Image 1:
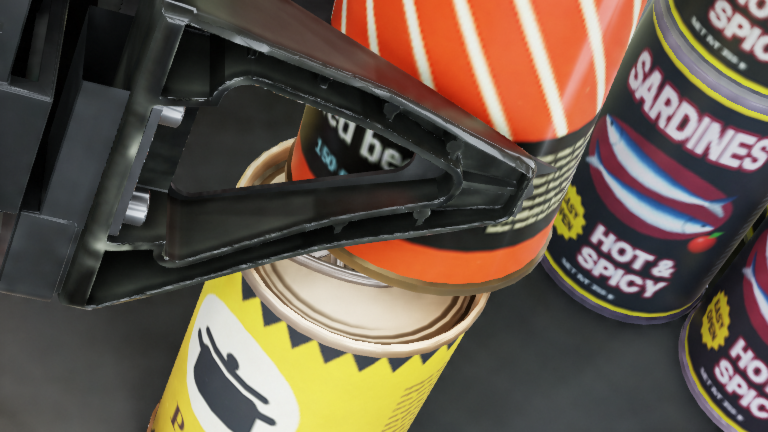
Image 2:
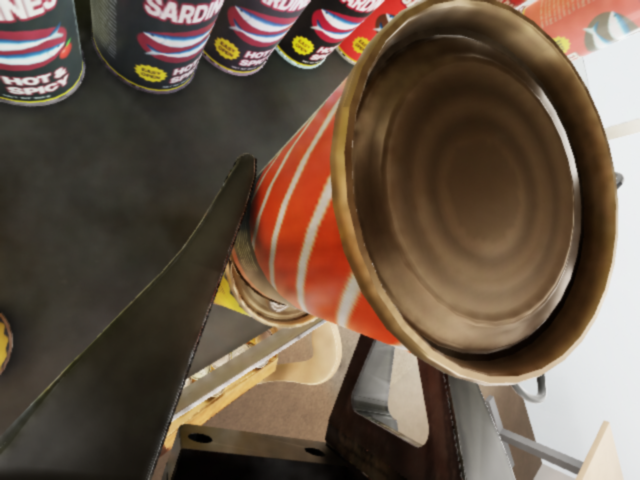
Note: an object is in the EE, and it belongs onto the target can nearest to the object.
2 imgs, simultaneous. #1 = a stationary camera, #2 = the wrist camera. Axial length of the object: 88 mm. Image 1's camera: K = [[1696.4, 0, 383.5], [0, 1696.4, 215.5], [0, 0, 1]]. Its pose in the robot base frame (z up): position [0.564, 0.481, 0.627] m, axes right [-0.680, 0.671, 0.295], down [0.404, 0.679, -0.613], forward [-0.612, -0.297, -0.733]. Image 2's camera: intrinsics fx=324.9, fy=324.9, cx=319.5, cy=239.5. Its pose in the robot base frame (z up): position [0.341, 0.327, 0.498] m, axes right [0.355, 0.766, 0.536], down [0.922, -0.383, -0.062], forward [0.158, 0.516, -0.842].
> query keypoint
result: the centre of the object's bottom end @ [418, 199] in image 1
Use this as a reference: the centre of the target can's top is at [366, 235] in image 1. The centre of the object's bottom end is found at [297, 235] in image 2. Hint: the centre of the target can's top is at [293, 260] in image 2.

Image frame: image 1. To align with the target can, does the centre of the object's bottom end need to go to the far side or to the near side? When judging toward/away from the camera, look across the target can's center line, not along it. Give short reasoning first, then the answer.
Image 1: leading end at [418, 199], target can at [366, 235]
Image 2: leading end at [297, 235], target can at [293, 260]
Let g be the gap along the axis, d the offset away from image 1's camera, and s the offset to the right in image 1
s ≈ 6.1 mm
In image 1 it looks 10.6 mm out along the axis: 0.67 g + 0.74 d - 0.01 s = 10.6
In image 2 it looks 1.5 mm out along the axis: 0.47 g - 0.67 d + 0.58 s = 1.5
Solving: g = 7.1 mm, d = 8.0 mm
Answer: Near side

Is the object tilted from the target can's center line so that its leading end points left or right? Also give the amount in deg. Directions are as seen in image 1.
Right, 6°

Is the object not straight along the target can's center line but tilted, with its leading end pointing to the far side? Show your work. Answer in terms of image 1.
If it were straight, the object would be seen about 44° from end-on
It's seen about 51° from end-on
Its tail end leans 51 - 44 = 7° to the far side, so its leading end points to the near side
Answer: No
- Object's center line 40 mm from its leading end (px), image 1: [474, 36]
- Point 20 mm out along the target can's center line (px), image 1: [396, 170]
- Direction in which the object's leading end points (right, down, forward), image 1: [-0.24, 0.72, 0.65]
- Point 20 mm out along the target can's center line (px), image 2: [320, 260]
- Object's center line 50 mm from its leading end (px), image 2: [366, 219]
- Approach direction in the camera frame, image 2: [-0.54, 0.06, 0.84]
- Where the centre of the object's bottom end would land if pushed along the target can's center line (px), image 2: [288, 236]
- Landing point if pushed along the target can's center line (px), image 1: [407, 221]

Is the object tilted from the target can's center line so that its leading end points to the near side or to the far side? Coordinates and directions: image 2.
Far side

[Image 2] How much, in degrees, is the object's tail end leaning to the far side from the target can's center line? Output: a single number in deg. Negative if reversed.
-9
